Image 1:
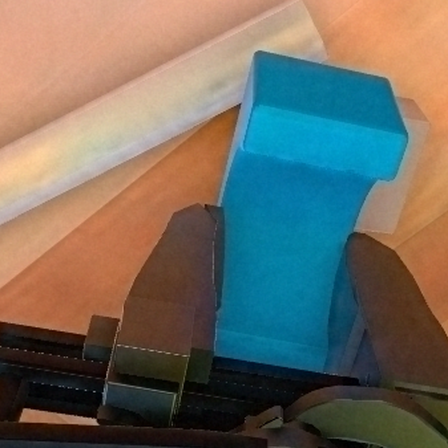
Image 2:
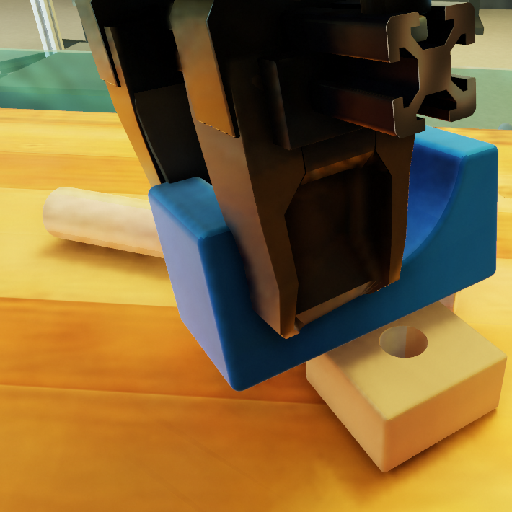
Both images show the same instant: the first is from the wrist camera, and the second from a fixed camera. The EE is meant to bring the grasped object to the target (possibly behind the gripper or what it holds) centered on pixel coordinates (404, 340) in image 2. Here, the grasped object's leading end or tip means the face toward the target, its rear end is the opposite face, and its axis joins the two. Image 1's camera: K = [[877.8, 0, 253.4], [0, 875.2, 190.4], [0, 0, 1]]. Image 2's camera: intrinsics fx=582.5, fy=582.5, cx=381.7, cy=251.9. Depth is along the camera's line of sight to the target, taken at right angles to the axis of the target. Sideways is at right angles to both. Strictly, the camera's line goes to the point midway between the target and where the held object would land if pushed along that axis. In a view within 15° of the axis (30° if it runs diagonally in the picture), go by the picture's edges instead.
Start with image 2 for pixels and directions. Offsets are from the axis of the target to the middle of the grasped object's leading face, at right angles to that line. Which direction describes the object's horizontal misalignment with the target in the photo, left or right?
Left
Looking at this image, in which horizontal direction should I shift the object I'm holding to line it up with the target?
To the right.
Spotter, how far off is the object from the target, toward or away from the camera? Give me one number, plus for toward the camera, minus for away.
-9.3 mm
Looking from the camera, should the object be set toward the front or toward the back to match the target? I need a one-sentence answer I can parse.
It should be set toward the front.
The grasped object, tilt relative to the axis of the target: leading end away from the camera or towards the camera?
towards
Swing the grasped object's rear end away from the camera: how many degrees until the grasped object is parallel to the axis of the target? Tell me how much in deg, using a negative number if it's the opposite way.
-5
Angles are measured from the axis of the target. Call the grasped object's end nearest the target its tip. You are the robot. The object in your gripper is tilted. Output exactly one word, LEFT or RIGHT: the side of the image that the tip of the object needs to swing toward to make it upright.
LEFT
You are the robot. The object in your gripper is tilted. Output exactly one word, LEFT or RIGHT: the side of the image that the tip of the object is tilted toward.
RIGHT
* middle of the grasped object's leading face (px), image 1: [288, 187]
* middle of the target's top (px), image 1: [353, 171]
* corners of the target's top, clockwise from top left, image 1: [306, 101], [433, 120], [395, 235], [276, 220]
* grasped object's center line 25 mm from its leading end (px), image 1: [291, 247]
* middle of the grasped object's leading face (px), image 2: [344, 298]
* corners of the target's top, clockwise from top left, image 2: [300, 329], [416, 281], [511, 353], [386, 421]
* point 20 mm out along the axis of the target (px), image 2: [408, 255]
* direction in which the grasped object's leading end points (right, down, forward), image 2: [0.07, 0.89, 0.46]
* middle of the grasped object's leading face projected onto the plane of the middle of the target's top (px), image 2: [344, 310]
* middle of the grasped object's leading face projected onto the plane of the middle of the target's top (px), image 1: [286, 180]
